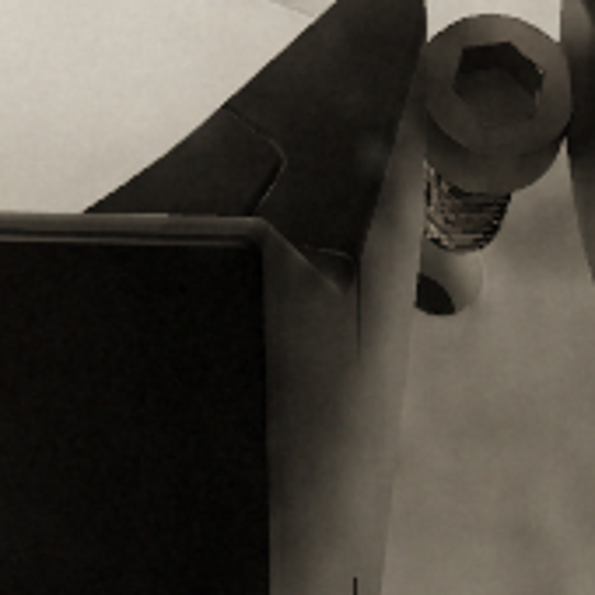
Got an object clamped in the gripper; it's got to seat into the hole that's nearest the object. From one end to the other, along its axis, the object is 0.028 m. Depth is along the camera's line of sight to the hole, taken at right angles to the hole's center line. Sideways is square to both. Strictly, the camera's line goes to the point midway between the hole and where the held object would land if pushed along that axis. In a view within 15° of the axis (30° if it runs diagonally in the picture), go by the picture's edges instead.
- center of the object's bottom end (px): (459, 212)
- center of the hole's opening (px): (438, 268)
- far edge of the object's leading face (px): (476, 176)
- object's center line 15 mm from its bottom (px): (477, 149)
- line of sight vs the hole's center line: 23°
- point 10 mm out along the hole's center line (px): (457, 231)
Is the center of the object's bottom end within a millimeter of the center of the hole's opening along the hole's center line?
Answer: no
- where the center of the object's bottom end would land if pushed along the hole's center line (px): (442, 246)
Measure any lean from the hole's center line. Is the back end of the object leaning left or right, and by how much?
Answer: Left, 4°
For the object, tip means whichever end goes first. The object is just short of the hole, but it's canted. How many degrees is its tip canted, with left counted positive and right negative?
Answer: -4°
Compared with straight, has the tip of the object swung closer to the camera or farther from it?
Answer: farther
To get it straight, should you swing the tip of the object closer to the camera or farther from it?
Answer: closer
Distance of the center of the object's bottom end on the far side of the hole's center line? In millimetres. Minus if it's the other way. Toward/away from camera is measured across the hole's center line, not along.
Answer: 2.3
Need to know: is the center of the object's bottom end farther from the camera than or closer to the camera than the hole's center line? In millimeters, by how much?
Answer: 2.3 mm farther
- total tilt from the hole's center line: 5°
